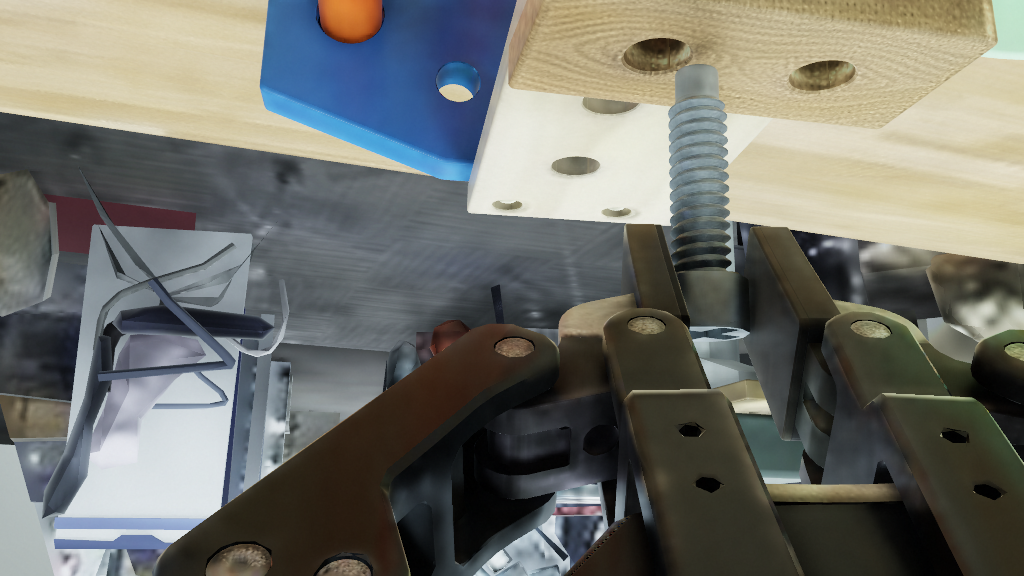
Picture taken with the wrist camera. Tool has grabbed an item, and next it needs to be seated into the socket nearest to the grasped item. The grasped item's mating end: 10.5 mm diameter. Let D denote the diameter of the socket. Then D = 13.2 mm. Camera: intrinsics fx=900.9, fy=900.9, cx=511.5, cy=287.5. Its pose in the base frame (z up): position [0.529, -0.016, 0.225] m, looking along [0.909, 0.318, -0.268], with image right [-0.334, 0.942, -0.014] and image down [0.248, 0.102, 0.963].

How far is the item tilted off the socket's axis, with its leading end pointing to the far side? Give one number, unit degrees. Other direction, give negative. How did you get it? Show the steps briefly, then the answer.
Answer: If it were straight, the item would be seen about 61° from end-on
It's seen about 65° from end-on
Its tail end leans 65 - 61 = 4° to the far side, so its leading end points to the near side
=> -4
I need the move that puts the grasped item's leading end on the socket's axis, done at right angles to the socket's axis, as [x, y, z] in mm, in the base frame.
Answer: [4.3, -6.2, 0.0]
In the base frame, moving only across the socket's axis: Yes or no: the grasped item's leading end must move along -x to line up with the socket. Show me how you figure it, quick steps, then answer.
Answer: Move right ≈ -7.5 mm, along [-0.51, 0.86, 0.00]
Move to the far side ≈ 0.5 mm, along [0.86, 0.51, 0.00]
x: -7.5 × -0.51 + 0.5 × 0.86 = 4.3 mm
=> no
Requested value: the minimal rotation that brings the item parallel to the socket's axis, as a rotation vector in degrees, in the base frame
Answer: [1, -3, 0]
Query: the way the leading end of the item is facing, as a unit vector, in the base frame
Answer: [-0.06, -0.01, -1.00]
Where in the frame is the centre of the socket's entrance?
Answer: [657, 56]
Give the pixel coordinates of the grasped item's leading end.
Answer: [696, 72]
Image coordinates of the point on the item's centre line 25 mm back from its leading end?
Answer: [699, 193]
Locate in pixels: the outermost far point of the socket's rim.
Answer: [658, 73]
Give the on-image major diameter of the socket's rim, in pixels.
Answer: 67 px
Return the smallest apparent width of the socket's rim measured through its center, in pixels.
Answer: 34 px
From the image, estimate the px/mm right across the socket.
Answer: 5.1
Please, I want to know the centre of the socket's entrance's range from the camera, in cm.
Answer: 18.8 cm
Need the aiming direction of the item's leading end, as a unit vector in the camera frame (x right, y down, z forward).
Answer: [0.02, -0.98, 0.21]
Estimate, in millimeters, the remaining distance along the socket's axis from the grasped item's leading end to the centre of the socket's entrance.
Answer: 4.4 mm
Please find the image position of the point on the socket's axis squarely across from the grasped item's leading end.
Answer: [657, 76]
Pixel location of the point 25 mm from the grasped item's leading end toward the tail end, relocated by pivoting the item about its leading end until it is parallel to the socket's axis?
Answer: [701, 191]
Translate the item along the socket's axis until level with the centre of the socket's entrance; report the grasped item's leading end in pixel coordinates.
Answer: [695, 52]
